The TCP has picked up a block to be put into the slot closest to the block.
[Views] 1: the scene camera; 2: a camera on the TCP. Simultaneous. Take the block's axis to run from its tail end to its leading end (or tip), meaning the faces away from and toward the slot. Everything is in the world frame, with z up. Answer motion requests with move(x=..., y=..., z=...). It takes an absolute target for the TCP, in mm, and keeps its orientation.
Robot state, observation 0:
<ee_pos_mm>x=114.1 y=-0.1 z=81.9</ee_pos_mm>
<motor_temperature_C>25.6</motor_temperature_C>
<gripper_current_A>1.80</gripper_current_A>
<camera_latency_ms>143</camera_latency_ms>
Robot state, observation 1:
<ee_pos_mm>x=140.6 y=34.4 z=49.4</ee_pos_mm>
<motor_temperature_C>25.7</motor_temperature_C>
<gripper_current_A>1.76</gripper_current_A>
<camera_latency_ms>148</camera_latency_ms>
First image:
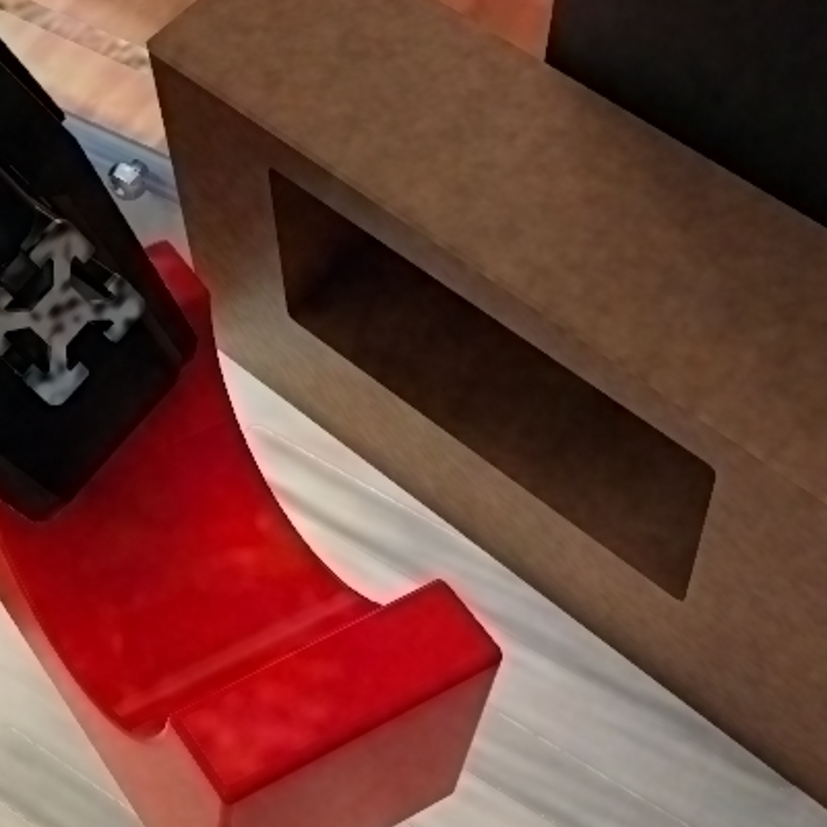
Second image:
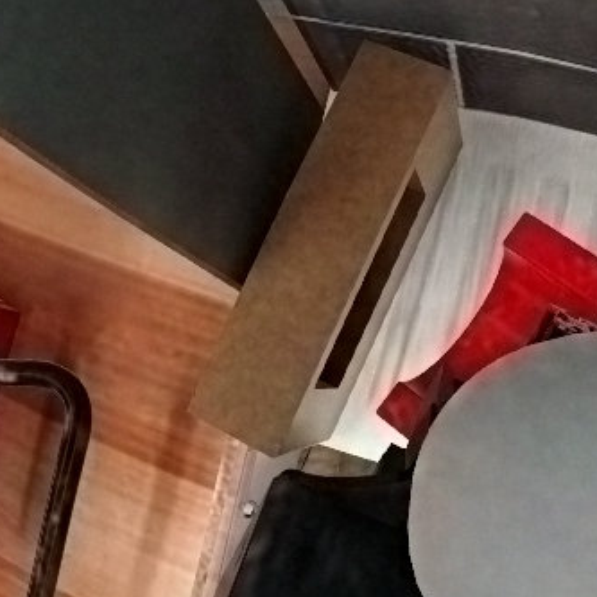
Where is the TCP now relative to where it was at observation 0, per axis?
x=26.5 y=34.5 z=-32.5

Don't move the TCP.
move(x=140.6, y=34.4, z=49.4)
